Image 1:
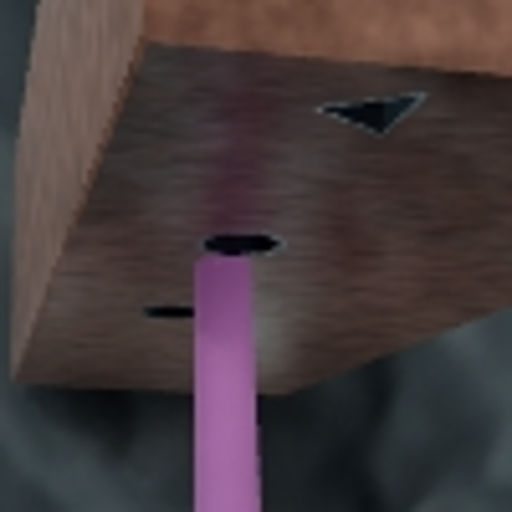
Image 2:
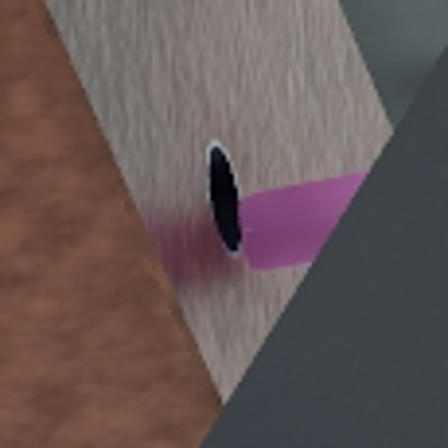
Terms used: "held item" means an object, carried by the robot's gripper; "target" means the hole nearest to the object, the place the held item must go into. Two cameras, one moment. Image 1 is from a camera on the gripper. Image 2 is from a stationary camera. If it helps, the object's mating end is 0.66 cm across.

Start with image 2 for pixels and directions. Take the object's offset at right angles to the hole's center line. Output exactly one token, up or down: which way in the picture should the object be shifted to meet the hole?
up

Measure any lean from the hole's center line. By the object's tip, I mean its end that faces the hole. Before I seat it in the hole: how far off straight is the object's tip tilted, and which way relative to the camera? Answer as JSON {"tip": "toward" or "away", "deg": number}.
{"tip": "toward", "deg": 5}

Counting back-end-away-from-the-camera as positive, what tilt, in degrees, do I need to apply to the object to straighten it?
-5 degrees

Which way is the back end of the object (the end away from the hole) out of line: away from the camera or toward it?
Away from the camera
